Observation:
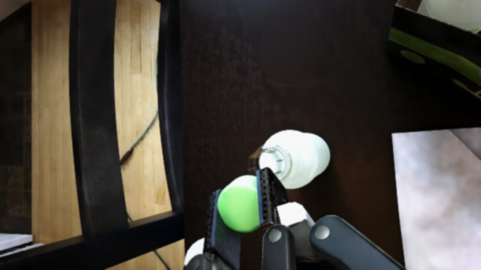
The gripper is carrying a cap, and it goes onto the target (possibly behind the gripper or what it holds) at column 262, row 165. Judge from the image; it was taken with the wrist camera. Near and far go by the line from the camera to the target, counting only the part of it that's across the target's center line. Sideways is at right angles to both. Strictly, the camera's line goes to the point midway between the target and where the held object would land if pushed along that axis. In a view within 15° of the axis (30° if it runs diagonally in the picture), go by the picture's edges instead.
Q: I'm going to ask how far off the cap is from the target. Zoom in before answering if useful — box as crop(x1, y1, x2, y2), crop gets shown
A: crop(160, 110, 310, 260)
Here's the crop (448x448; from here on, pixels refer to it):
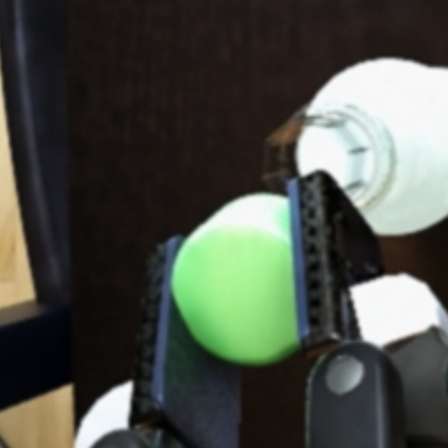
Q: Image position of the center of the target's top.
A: [306, 165]
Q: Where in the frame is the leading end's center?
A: [269, 261]
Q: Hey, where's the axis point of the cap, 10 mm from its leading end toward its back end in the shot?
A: [254, 278]
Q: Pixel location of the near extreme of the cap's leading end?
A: [333, 238]
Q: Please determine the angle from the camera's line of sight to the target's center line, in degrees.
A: 19
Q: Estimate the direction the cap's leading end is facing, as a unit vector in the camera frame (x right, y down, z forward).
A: [0.29, -0.09, 0.95]
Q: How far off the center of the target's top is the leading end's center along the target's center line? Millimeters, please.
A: 19 mm
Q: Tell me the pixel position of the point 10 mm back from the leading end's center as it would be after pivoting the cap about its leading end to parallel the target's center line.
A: [248, 271]
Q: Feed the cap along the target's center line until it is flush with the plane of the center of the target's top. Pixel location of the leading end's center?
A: [304, 243]
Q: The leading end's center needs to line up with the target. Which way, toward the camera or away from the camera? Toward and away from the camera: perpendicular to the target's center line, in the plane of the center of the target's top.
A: toward
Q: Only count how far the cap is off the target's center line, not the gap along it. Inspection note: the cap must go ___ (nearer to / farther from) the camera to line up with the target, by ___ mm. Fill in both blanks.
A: Nearer to, 6 mm
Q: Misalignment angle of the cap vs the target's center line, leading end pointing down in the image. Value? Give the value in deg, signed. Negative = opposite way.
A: -8
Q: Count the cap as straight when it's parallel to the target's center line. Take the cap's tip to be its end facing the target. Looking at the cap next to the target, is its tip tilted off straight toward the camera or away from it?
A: Its tip is tilted off away from the camera.
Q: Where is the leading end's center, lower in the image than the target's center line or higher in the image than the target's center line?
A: lower
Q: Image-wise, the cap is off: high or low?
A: Low
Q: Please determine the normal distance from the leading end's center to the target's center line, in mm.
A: 16
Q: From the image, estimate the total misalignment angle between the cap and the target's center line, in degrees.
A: 9
